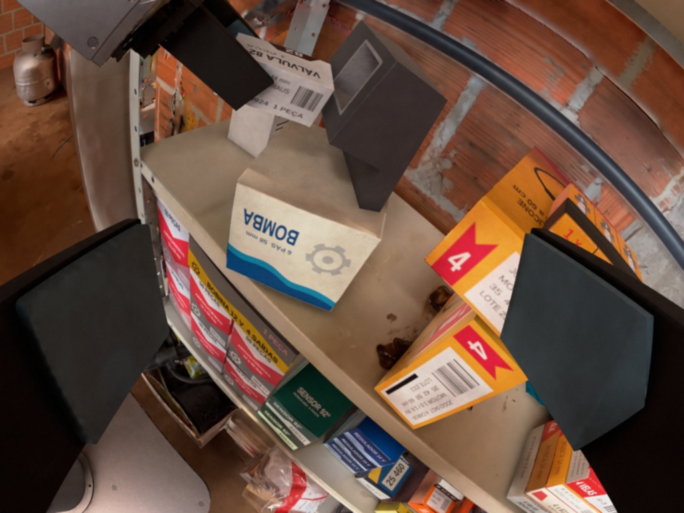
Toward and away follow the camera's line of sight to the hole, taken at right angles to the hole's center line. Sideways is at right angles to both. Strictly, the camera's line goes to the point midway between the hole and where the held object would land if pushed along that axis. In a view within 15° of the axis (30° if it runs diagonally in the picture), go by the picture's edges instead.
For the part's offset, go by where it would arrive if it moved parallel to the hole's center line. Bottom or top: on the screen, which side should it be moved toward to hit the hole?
top
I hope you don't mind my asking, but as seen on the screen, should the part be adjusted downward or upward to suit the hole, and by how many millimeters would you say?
Upward, 23.5 mm
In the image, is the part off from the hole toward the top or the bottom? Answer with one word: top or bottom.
bottom
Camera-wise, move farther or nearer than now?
Nearer
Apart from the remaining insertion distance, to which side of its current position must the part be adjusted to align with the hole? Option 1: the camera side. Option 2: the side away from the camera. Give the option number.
1
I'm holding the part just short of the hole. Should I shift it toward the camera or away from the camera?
I should shift it toward the camera.
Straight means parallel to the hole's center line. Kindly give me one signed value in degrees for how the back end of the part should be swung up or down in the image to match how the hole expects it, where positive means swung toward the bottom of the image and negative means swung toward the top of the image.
-5°
